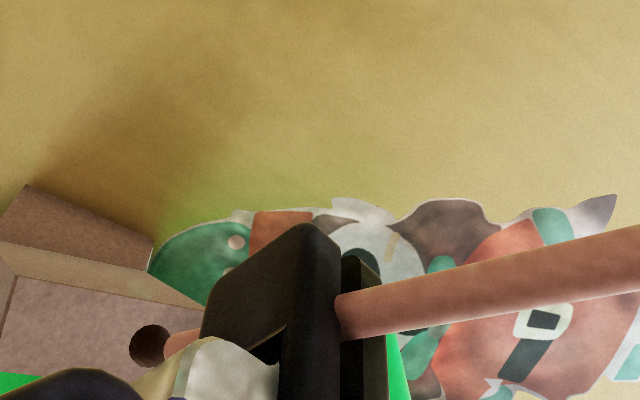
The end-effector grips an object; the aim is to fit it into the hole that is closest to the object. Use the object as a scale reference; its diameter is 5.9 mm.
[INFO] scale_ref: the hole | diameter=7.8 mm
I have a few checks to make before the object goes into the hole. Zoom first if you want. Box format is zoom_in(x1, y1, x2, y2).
zoom_in(100, 270, 230, 400)
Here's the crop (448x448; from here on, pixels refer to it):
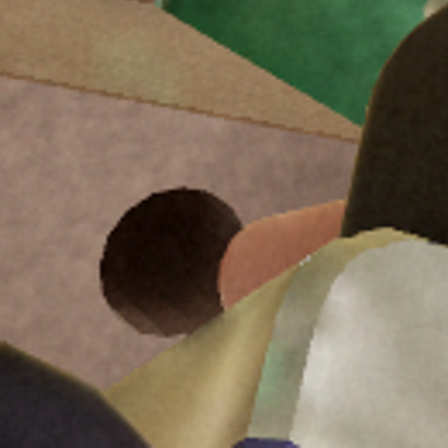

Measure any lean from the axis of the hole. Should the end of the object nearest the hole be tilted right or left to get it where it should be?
right

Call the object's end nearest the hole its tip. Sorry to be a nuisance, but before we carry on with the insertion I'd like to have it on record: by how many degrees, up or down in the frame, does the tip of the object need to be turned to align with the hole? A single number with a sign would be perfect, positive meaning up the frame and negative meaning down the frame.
+19.2°

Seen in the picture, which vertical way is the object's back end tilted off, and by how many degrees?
Up, 19.2°

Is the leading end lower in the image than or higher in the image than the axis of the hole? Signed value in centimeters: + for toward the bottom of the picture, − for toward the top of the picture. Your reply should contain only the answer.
-0.18

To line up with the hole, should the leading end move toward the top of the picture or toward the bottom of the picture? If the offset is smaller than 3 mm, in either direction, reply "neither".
neither

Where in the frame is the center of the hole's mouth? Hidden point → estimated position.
(175, 262)

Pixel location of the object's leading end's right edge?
(306, 275)

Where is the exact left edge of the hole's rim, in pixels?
(98, 274)

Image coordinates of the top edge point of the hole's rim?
(173, 187)

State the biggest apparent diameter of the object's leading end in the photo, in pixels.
123 px

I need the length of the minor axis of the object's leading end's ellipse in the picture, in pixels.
103 px

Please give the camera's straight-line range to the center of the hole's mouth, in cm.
13.2 cm

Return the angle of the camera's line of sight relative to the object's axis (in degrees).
33.1 deg

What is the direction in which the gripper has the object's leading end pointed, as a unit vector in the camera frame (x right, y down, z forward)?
[-0.69, 0.26, 0.67]

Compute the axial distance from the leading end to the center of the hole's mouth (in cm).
1.09 cm

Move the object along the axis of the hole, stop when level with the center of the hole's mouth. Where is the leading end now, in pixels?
(185, 226)

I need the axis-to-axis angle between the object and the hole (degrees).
24.9 deg
